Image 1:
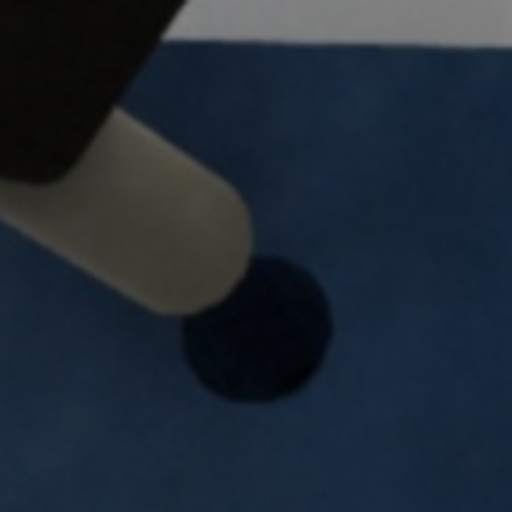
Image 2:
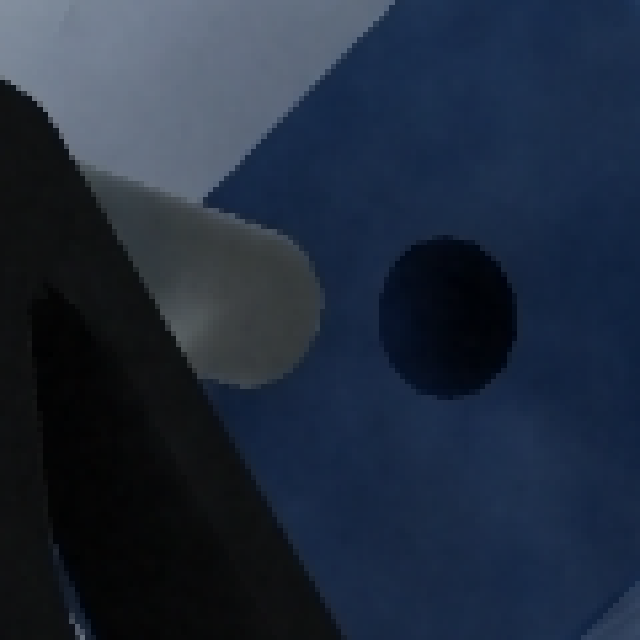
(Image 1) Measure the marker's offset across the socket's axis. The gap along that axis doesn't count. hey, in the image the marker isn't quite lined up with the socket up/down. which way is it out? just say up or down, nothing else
down
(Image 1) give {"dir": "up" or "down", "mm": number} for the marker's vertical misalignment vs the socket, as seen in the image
{"dir": "down", "mm": 1.4}
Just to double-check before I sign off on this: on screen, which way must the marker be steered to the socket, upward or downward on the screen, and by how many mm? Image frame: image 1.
Upward, 1.4 mm
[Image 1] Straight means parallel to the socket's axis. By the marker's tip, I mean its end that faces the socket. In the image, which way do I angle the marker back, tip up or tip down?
Tip down
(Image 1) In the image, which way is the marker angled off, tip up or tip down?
Tip up
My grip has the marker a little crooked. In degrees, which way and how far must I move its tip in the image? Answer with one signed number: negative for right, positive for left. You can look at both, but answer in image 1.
7°
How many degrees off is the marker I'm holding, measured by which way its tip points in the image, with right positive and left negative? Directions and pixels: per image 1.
7°
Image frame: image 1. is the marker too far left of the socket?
no
